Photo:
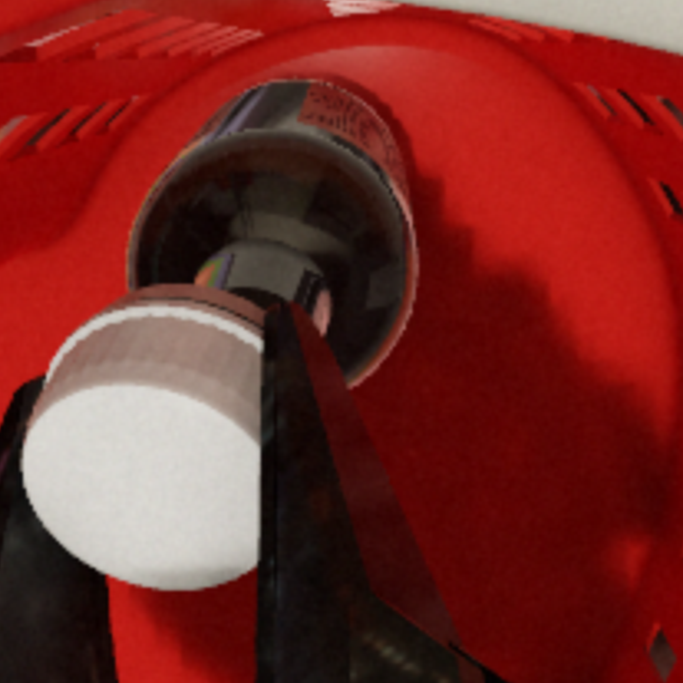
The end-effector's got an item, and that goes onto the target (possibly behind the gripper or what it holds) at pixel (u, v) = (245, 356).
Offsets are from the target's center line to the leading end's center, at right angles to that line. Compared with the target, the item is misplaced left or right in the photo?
Left
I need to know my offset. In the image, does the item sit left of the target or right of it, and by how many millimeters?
Left of it, 3.5 mm
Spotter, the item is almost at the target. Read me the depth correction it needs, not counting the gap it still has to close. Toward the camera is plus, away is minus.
-1.2 mm
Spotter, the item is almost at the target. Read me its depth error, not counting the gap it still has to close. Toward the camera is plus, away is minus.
+1.2 mm
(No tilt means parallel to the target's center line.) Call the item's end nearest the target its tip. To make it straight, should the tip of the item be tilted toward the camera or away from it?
The tip should be tilted 11.6° away from the camera.
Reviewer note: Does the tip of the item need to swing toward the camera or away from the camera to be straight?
The tip needs to swing 11.6° away from the camera.
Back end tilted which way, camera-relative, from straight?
Away from the camera.
